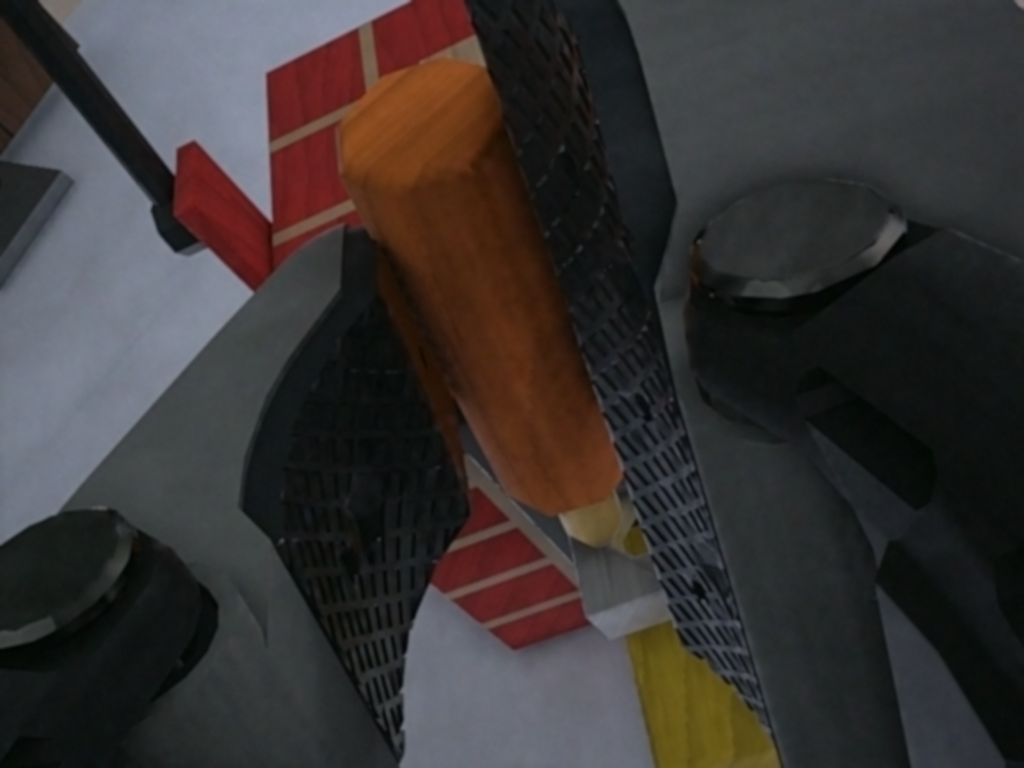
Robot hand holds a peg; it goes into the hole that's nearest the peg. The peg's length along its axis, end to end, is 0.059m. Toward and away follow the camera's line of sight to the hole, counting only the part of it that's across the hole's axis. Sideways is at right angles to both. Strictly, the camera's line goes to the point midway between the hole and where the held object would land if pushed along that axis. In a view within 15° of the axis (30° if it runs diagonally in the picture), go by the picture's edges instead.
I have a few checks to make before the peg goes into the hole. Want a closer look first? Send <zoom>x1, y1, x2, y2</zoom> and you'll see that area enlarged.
<zoom>450, 380, 750, 680</zoom>
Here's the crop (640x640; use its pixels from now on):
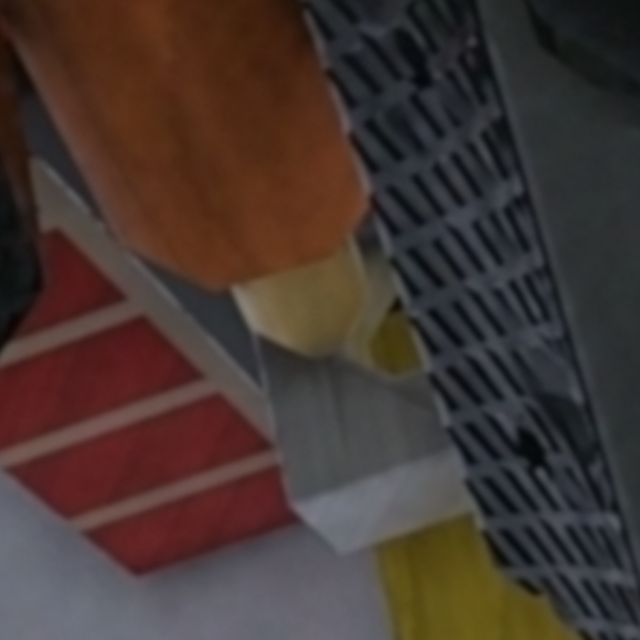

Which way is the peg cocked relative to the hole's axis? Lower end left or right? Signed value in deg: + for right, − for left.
-9

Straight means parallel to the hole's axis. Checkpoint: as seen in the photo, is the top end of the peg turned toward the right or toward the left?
right

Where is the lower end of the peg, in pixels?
(322, 331)

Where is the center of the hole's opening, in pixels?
(400, 297)

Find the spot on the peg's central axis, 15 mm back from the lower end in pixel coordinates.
(252, 168)

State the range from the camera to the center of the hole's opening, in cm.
12.7 cm

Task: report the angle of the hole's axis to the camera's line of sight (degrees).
31°

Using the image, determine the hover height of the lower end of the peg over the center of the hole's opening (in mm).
1 mm

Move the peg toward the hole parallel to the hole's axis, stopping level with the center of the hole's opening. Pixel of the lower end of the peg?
(326, 335)

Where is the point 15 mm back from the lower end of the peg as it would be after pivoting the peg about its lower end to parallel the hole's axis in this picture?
(206, 198)

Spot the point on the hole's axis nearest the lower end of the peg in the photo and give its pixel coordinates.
(396, 292)
